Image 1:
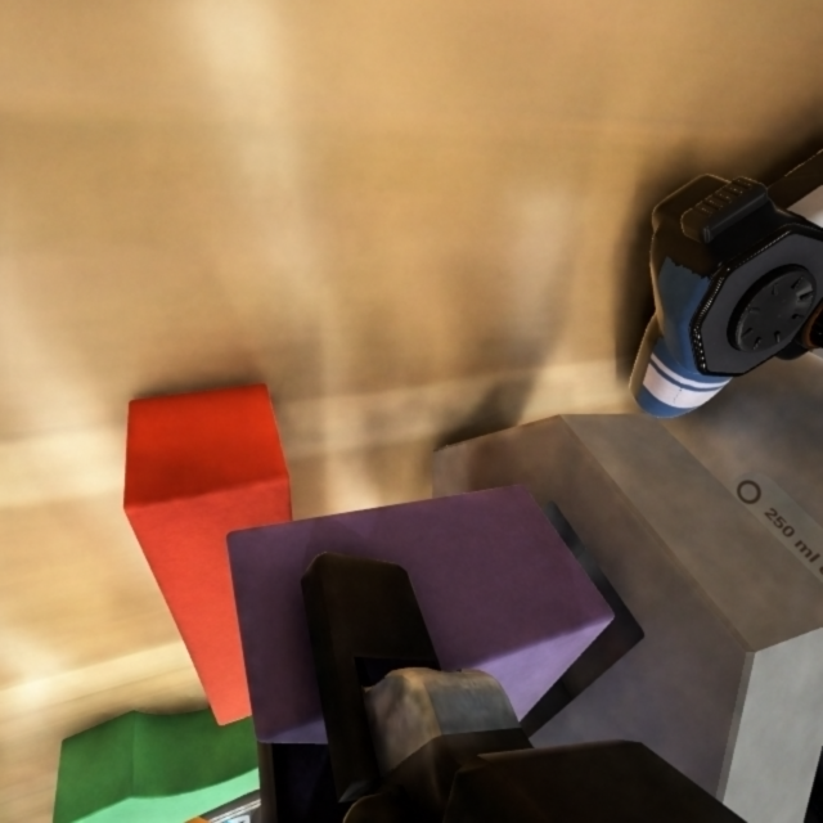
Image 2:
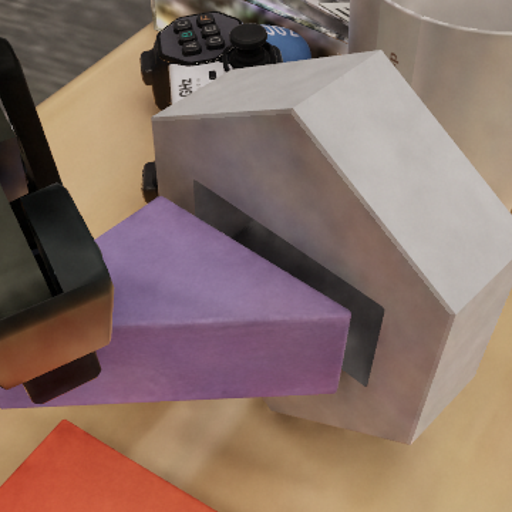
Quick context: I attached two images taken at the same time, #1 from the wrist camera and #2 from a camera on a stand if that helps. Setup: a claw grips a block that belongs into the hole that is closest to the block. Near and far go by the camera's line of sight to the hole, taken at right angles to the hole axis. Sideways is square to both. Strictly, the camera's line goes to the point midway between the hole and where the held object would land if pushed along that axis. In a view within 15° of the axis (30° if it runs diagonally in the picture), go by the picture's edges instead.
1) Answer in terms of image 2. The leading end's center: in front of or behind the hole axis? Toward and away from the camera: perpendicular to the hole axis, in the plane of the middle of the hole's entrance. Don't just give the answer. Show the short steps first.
Image 2: leading end at x=249, y=291, hole at x=279, y=282
Image 1: leading end at x=511, y=622, hole at x=528, y=635
Let g be the gap along the axis, d the offset away from image 2's camera, and s the offset downward in image 2
s ≈ -3.8 mm
In image 2 it looks 9.1 mm out along the axis: 0.86 g + 0.51 d = 9.1
In image 1 it looks -4.3 mm across the axis (down is positive): -0.99 d - 0.17 s = -4.3
Solving: g = 7.6 mm, d = 5.0 mm
Final answer: behind
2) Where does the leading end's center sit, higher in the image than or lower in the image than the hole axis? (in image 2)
higher
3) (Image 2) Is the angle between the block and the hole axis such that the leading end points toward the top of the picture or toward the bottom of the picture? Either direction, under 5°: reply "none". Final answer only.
none
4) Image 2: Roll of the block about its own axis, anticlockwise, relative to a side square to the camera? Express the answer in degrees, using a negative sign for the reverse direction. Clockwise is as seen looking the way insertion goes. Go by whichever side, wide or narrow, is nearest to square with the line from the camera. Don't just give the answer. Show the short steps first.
Across its leading end, its midline runs from x=163, y=236 to x=346, y=353
Square to the camera, that would run from x=171, y=201 to x=326, y=380
So it's rolled about 29° anticlockwise
Final answer: 29
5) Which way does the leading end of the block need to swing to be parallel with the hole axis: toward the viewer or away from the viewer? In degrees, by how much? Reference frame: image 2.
toward, 3°
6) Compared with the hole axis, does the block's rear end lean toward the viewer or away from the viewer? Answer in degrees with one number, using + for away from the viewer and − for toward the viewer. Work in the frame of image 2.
-3
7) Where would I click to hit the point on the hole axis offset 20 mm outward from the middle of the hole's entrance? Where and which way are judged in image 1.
x=471, y=650
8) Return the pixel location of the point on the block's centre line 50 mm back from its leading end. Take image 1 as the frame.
x=340, y=674
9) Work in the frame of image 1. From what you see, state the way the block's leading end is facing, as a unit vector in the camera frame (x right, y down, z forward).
[0.90, -0.07, 0.43]
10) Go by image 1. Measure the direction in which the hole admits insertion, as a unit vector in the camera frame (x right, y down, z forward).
[0.90, -0.01, 0.45]
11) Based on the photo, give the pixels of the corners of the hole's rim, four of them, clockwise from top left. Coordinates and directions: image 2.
x=193, y=178, x=385, y=308, x=366, y=387, x=197, y=262
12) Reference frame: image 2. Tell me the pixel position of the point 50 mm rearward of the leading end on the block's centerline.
x=134, y=389
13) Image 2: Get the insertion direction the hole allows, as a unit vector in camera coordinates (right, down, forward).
[0.70, -0.55, 0.46]
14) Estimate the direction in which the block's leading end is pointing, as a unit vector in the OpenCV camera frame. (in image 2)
[0.65, -0.56, 0.51]
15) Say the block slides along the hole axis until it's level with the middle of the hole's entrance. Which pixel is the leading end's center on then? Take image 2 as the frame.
x=265, y=278
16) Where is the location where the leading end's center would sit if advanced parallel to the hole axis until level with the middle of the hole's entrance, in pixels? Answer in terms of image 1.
x=533, y=616
